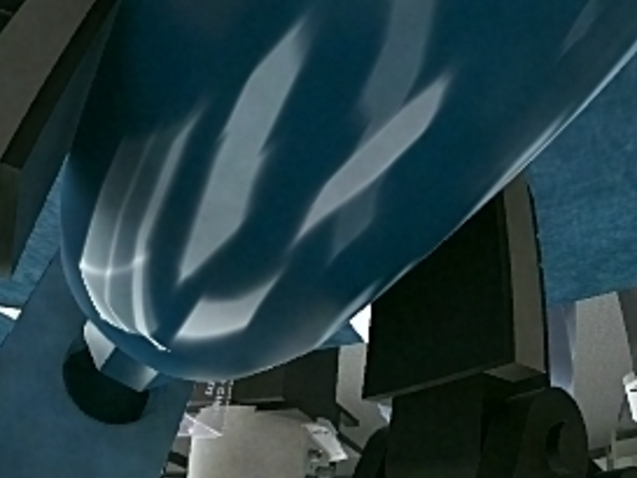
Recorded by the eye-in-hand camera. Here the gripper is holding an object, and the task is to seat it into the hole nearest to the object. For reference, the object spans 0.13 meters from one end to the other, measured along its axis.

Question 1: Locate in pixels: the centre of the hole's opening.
[117, 371]
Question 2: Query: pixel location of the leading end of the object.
[138, 338]
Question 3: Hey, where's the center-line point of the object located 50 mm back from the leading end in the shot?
[262, 161]
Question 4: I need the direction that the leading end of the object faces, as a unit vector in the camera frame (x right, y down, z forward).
[-0.37, 0.58, 0.72]
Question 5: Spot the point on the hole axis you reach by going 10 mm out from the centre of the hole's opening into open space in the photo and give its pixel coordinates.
[127, 357]
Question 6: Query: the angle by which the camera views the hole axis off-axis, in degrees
20 deg
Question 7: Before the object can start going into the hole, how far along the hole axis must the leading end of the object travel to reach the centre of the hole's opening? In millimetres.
12.2 mm
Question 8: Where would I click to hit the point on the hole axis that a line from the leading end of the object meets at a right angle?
[130, 353]
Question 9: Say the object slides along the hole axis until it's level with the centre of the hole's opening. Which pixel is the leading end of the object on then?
[124, 357]
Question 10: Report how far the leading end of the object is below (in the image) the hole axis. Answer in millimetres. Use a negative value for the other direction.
-3.3
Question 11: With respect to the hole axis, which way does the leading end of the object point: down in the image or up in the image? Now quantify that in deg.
Down, 5 deg
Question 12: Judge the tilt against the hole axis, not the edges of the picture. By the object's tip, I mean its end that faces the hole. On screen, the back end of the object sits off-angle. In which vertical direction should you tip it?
Down
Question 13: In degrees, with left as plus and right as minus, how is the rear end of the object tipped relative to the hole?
-3°
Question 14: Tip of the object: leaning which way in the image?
Left
